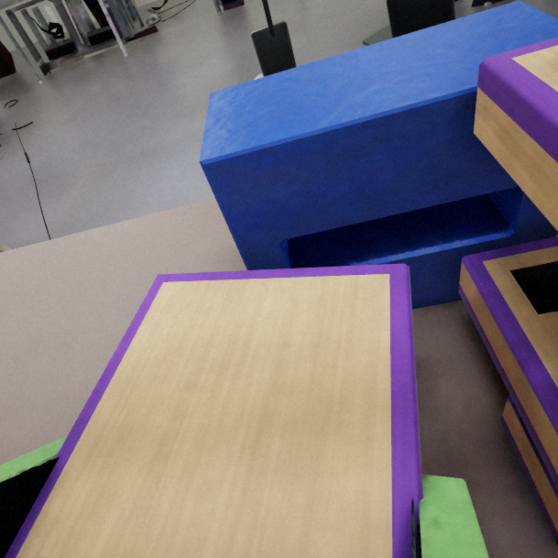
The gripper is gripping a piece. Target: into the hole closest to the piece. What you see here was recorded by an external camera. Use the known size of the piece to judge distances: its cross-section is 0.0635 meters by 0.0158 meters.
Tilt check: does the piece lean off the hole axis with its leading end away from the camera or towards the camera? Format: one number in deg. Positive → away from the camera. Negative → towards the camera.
4
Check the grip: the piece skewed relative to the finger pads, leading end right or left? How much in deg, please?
0°
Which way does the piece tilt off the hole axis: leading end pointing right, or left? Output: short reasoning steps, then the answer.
Leading end at [276, 289]
50 mm back along its center line: [220, 507]
If it were straight, that would be at [293, 515]
The difference has a component of 66.6 px left
At about 5.79 px/mm, that's 66.6 / 5.79 = 11.5 mm
Its back end leans asin(11.5 / 50) = 13° that way, so its leading end points right
Answer: Right
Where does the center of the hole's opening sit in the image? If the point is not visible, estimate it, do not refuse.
[397, 238]
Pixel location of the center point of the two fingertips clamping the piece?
[249, 496]
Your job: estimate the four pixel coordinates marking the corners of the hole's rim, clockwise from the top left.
[278, 241], [525, 184], [514, 235], [292, 282]
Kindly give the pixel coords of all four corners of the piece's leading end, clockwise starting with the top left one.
[156, 271], [409, 259], [411, 308], [179, 310]
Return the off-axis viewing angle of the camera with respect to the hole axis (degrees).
45
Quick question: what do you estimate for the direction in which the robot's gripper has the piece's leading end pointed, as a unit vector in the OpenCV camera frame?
[0.21, -0.69, 0.70]
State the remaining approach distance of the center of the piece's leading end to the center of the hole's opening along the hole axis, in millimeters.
18.0 mm
